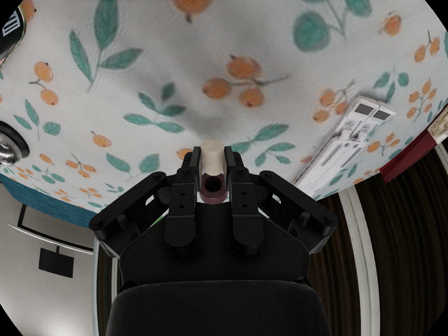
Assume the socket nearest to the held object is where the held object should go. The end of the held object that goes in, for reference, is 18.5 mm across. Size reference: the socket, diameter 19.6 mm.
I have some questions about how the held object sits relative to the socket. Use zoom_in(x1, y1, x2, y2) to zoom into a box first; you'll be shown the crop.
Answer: zoom_in(160, 130, 260, 230)
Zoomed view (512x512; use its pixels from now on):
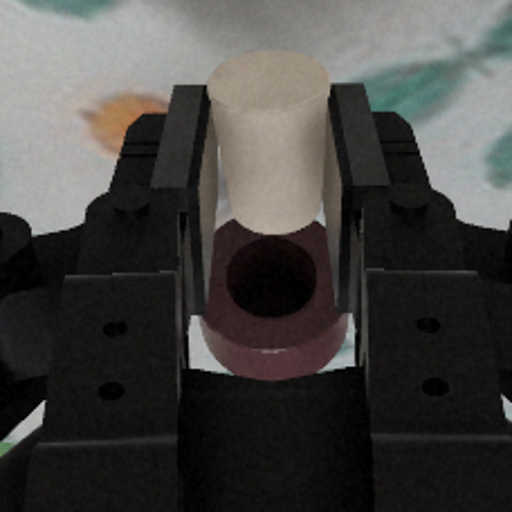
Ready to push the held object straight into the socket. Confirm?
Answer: Not yet. Swing the held object's back end 21 degrees towards the camera, pivoting on its leading end. Move the held object 2 mm left and 5 mm away from the camera. Then slide it straight in.
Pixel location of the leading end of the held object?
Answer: (276, 207)
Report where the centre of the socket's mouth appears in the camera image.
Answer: (271, 276)
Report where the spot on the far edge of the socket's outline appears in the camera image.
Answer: (269, 237)
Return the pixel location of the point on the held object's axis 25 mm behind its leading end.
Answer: (269, 87)
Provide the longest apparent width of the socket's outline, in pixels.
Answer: 91 px
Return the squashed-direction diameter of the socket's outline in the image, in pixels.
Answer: 80 px
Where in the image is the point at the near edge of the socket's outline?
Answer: (274, 318)
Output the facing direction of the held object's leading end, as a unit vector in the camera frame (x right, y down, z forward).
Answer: [0.02, 0.79, 0.61]
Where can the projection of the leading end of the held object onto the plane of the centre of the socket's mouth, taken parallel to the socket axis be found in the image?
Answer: (281, 295)
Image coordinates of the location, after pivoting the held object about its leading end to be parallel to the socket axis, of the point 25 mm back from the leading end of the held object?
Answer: (272, 124)
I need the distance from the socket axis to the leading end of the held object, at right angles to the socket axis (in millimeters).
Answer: 5 mm
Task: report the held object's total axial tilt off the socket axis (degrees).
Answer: 21 degrees
